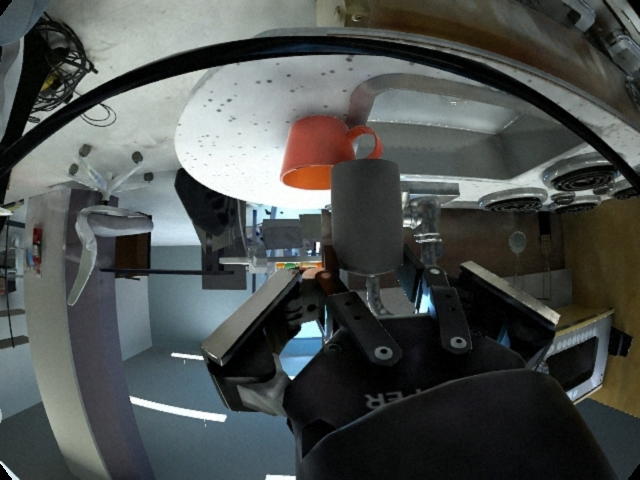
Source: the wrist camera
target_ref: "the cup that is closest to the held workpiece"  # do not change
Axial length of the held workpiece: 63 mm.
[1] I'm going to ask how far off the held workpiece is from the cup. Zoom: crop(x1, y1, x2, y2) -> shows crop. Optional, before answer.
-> crop(230, 40, 510, 320)
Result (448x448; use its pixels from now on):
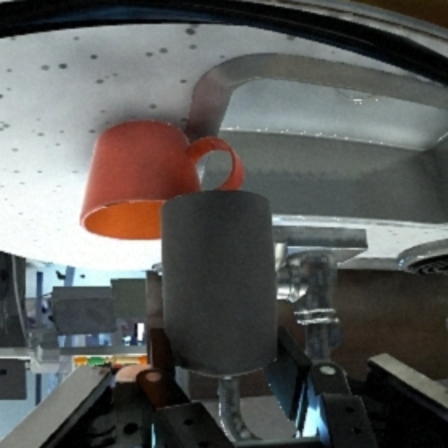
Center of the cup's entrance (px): (144, 223)
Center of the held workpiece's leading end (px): (215, 206)
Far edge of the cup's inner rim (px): (149, 239)
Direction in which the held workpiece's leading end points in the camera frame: [-0.03, -1.00, 0.03]
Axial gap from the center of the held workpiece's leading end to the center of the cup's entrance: 3.4 mm
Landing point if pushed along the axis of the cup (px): (214, 198)
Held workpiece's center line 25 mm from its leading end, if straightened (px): (219, 269)
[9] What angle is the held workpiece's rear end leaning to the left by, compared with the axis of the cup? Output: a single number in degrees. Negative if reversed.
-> 0
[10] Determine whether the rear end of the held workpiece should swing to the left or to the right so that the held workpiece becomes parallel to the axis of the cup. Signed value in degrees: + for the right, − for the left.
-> 0
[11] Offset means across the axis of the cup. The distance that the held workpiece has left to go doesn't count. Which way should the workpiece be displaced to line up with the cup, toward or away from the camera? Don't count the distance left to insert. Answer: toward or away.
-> away
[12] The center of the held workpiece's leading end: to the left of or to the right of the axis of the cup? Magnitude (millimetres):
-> 29.9 mm right
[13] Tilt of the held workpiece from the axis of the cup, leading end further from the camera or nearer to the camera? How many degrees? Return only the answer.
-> 4° nearer
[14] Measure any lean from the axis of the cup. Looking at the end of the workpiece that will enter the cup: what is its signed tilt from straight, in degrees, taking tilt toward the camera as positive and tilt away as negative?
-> 4°
